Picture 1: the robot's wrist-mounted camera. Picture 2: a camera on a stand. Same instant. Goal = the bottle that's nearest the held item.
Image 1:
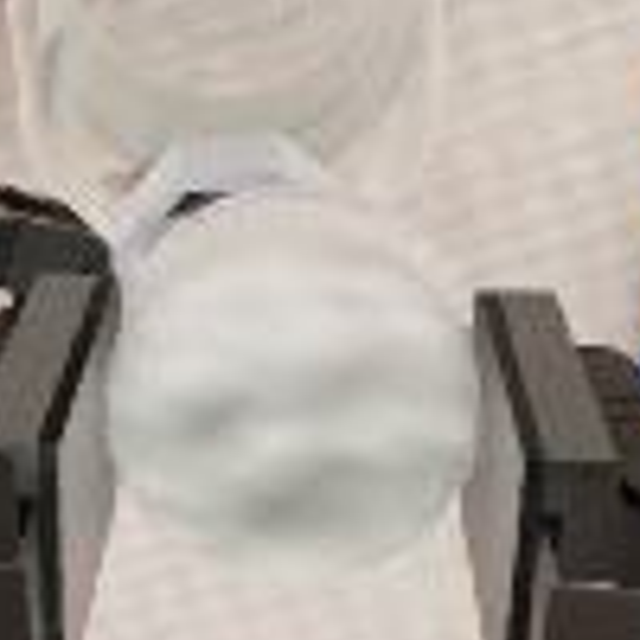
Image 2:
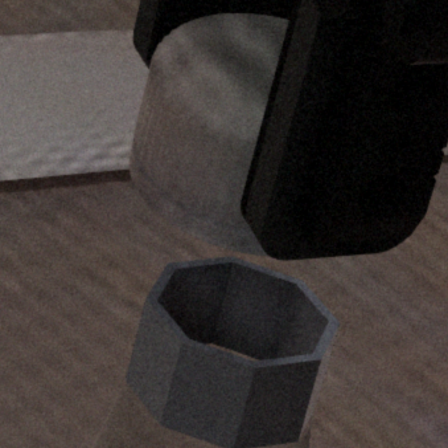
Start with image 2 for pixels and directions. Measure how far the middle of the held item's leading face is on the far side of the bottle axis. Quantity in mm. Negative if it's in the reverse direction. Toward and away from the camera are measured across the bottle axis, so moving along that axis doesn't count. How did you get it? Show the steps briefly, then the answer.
Image 2: leading end at (246, 183), bottle at (243, 310)
Image 1: leading end at (294, 347), bottle at (238, 290)
Let g be the gap along the axis, d the offset away from image 2's camera, and s the offset to the right in image 2
s ≈ -3.8 mm
In image 2 it looks 16.0 mm out along the axis: 0.85 g + 0.53 d = 16.0
In image 1 it looks 4.9 mm across the axis (right is positive): 0.82 d - 0.57 s = 4.9
Solving: g = 16.7 mm, d = 3.3 mm
Answer: 3.3

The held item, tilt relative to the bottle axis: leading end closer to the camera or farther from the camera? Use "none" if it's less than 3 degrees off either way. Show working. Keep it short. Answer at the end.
If it were straight, the held item would be seen about 60° from end-on
It's seen about 56° from end-on
Its back end leans 60 - 56 = 4° closer to the camera, so its leading end points farther from the camera
Answer: Farther

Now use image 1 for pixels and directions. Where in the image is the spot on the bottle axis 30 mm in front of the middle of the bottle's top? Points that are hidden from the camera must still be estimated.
(243, 428)

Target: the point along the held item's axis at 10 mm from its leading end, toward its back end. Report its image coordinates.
(293, 392)

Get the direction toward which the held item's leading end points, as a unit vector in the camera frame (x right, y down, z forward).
[0.00, -0.27, 0.96]

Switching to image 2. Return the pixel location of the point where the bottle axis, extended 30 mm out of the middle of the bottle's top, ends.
(295, 117)

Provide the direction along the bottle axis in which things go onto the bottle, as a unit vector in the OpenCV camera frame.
[-0.24, 0.82, 0.53]

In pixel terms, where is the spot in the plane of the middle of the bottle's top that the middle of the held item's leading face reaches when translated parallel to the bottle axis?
(218, 290)

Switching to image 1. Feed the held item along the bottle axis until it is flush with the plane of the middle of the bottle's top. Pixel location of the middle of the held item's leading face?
(287, 277)
